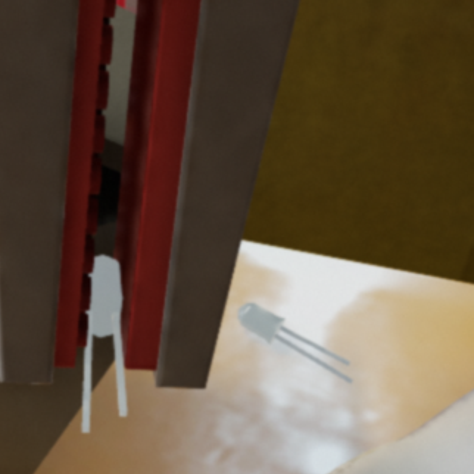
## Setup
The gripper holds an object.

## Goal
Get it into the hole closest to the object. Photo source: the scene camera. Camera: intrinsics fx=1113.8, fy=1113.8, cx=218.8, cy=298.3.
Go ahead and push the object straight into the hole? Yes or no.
No. Tilt the object's back end 5.5° farther from the camera, pivoting on its leading end. Move the object 6.4 mm farther from the camera. Then guide it straight in.
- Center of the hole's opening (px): [98, 196]
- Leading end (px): [102, 265]
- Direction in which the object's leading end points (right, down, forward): [-0.09, -0.58, 0.81]
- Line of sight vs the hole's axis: 35.9°
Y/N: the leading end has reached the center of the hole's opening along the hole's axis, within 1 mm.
No
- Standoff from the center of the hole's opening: 21.1 mm
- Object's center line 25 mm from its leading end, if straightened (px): [105, 447]
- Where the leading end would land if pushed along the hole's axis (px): [100, 152]
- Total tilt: 5.5°
